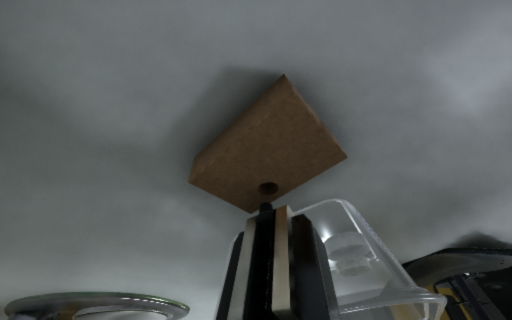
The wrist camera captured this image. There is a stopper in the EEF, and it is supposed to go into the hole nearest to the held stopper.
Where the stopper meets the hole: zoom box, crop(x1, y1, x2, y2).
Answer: crop(230, 140, 330, 240)
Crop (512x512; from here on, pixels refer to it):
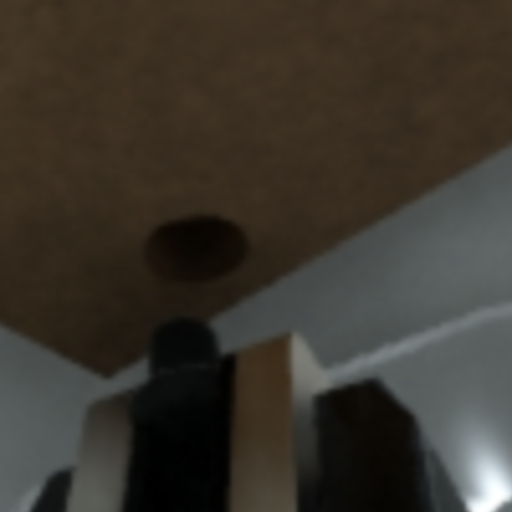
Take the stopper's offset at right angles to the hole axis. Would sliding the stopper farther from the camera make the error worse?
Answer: Yes
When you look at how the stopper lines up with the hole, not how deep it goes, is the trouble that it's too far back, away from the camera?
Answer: Yes
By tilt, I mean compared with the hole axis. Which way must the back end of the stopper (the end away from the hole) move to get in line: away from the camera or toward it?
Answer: Away from the camera
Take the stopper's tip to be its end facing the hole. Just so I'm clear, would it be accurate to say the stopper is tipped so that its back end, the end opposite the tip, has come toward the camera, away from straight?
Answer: Yes
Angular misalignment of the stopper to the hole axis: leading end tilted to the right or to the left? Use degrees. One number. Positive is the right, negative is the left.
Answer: 0
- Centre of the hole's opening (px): (195, 250)
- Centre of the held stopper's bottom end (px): (182, 337)
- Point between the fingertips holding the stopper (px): (243, 435)
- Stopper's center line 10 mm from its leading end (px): (193, 432)
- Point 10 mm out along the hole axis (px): (211, 356)
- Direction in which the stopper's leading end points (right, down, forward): [-0.04, -0.52, 0.85]
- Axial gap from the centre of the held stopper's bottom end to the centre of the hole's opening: 3 mm
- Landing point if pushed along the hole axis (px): (178, 312)
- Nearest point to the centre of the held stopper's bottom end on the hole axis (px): (199, 276)
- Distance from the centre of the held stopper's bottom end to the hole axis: 9 mm
